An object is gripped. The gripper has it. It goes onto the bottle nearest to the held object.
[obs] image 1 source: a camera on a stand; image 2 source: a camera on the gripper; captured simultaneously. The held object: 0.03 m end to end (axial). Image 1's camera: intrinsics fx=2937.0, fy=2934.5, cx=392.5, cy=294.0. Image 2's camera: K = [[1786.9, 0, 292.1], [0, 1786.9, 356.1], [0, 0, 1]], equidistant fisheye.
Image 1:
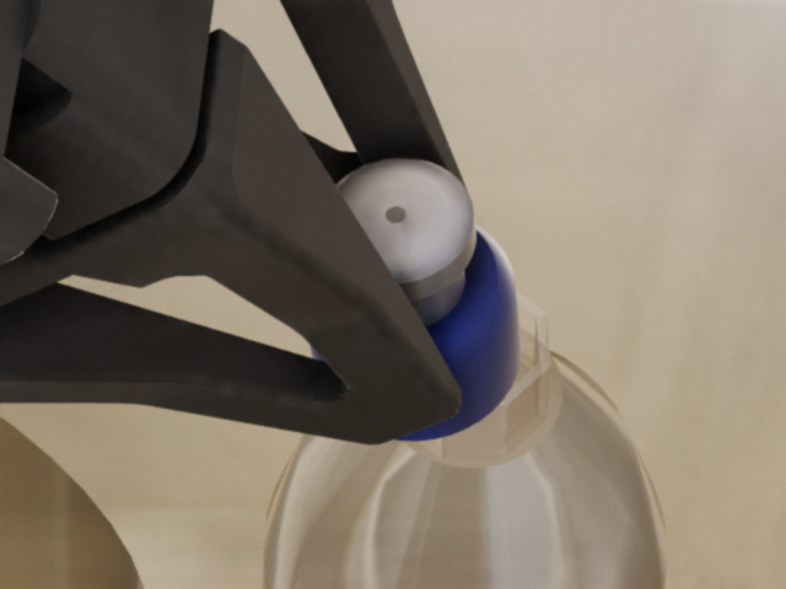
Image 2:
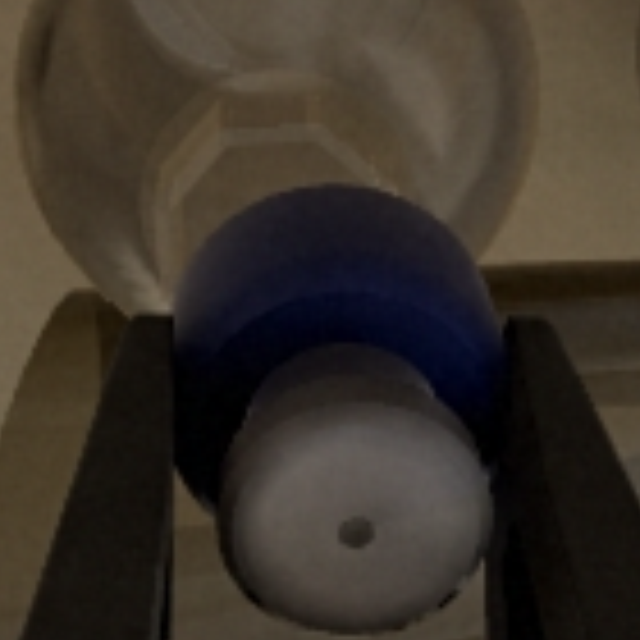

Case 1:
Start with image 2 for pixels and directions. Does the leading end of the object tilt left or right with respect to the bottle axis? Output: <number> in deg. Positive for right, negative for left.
-1
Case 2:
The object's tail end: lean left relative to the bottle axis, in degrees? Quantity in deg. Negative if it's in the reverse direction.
-1
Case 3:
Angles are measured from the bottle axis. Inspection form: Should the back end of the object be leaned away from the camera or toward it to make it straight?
The back end should be leaned 5° toward the camera.
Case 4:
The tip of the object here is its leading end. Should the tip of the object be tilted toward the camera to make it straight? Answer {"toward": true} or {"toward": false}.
{"toward": false}
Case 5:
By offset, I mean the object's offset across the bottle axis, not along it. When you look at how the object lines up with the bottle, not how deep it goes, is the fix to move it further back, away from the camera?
No
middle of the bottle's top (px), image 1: [472, 341]
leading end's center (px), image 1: [417, 351]
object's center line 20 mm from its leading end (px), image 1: [403, 262]
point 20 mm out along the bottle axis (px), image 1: [475, 249]
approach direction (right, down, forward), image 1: [0.00, 0.58, 0.82]
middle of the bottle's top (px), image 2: [278, 244]
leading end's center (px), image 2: [330, 337]
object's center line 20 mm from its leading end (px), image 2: [346, 458]
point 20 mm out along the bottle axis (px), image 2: [279, 328]
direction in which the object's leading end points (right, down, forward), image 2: [-0.04, -0.44, 0.90]
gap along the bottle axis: 3.3 mm
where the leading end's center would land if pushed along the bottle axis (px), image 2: [329, 323]
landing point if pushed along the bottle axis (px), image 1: [417, 366]
